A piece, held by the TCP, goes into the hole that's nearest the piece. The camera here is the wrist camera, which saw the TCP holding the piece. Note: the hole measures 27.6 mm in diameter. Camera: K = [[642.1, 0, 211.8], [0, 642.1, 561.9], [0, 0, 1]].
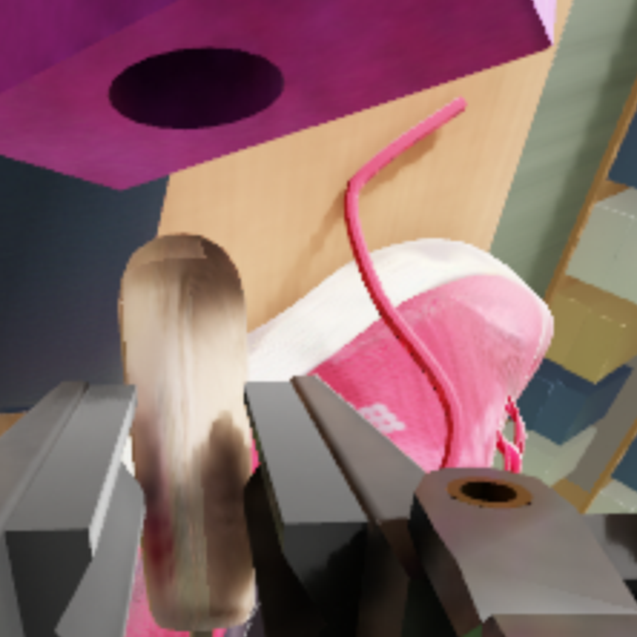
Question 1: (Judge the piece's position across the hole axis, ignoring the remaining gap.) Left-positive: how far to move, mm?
-5 mm
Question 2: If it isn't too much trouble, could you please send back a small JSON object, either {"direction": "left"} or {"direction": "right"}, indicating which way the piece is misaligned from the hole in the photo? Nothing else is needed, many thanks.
{"direction": "left"}
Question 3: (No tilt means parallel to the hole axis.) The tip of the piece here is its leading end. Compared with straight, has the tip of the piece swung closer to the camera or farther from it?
farther
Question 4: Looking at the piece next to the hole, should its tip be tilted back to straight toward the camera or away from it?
Its tip should be tilted back toward the camera.
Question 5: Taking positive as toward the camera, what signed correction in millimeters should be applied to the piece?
+5 mm
